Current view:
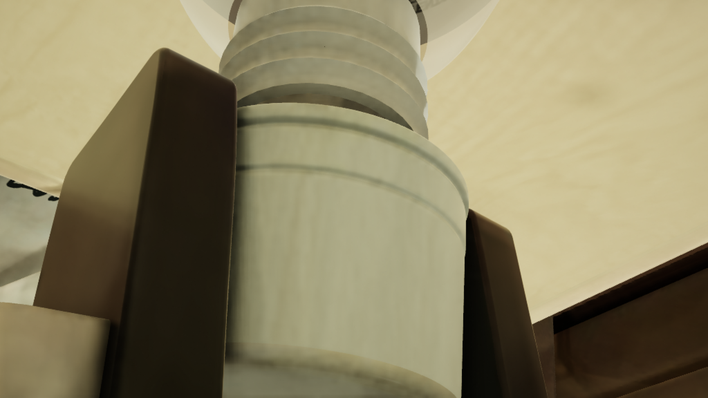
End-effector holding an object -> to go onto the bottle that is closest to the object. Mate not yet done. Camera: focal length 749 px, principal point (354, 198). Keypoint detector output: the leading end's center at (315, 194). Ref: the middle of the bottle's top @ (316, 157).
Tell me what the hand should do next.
Tilt the object's back end 6.1 degrees nearer to the camera, pivoting on its leading end. Shift the object 0.55 cm further from the camera. Then guide it straight on.
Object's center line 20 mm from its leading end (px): (293, 378)
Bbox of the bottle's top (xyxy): [210, 82, 421, 217]
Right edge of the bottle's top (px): (420, 168)
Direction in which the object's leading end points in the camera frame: [0.08, -0.86, 0.50]
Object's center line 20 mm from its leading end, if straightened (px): (298, 371)
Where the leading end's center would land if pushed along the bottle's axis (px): (321, 127)
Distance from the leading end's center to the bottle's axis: 0.55 cm
